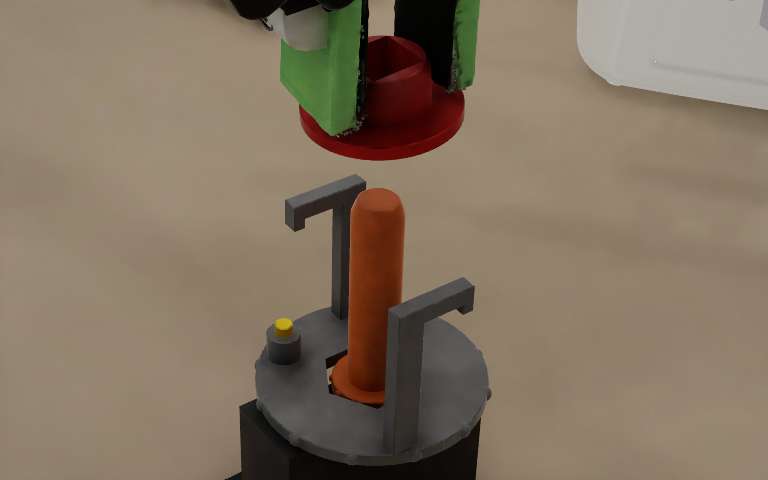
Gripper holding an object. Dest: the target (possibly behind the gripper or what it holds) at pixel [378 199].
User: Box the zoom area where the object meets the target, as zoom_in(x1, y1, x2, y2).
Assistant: zoom_in(250, 30, 480, 260)
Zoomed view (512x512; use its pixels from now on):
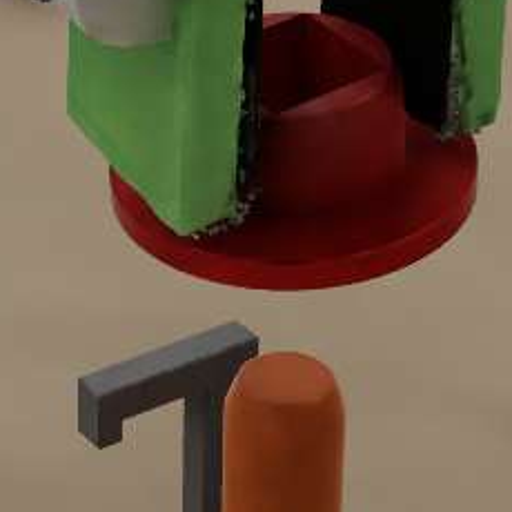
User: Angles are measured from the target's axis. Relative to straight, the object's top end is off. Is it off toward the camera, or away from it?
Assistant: toward
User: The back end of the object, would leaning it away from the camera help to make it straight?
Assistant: Yes
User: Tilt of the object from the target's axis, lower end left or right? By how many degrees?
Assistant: 3° right
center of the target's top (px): [286, 376]
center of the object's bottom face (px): [294, 188]
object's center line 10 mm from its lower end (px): [291, 110]
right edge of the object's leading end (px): [477, 186]
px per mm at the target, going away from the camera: 5.0
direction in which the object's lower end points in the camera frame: [0.03, 0.79, 0.61]
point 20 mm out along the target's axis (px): [291, 226]
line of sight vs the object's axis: 57°
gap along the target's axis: 25.1 mm
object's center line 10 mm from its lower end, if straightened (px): [297, 109]
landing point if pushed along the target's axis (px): [288, 378]
